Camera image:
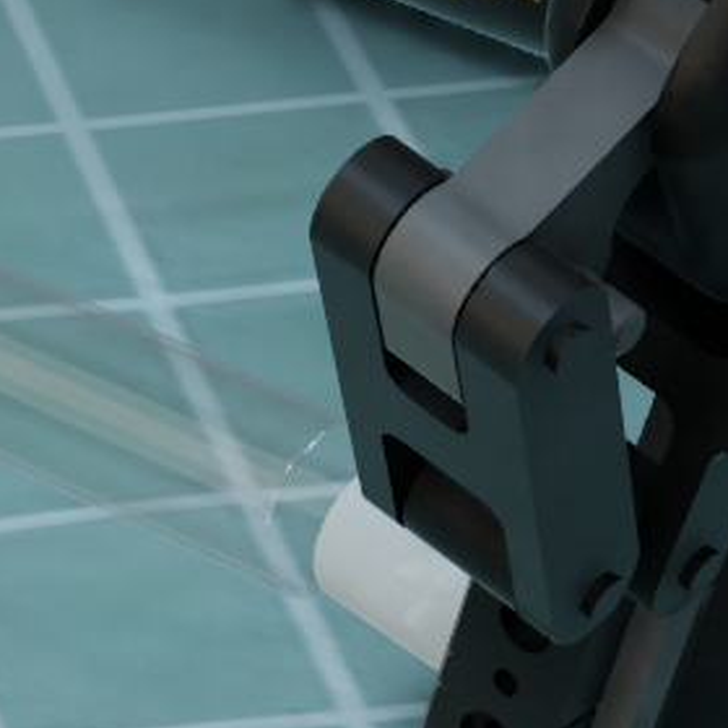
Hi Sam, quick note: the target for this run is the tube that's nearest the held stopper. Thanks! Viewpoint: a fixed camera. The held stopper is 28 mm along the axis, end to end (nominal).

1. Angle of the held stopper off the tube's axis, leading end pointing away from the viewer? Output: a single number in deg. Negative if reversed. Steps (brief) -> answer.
If it were straight, the held stopper would be seen about 57° from end-on
It's seen about 62° from end-on
Its back end leans 62 - 57 = 5° away from the viewer, so its leading end points toward the viewer
So: -5
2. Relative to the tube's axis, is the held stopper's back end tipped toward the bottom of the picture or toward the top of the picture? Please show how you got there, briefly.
Leading end at (359, 524)
10 mm back along its center line: (434, 567)
If it were straight, that would be at (434, 557)
The difference has a component of 9.5 px toward the bottom of the picture
At about 9.72 px/mm, that's 9.5 / 9.72 = 1.0 mm
Its back end leans asin(1.0 / 10) = 6° that way, so its leading end points toward the top of the picture
So: down
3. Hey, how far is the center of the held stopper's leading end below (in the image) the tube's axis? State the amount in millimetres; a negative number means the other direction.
0.1
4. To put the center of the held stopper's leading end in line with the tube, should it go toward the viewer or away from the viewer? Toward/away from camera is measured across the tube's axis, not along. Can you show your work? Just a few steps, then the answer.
Leading end at (359, 524), tube at (330, 510)
Gap along the axis ≈ 2.2 mm
Pushed straight in, it lands at (344, 517)
Its miss has a component of 15.5 px away from the viewer
Scale that way ≈ 5.31 px/mm
Offset = 15.5 / 5.31 = 2.9 mm
So: toward
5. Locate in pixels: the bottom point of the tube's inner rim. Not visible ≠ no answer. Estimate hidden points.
(294, 590)
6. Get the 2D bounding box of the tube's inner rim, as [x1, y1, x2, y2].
[272, 428, 386, 591]
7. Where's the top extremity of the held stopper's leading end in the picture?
(397, 457)
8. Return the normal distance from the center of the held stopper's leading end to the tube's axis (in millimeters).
2.9
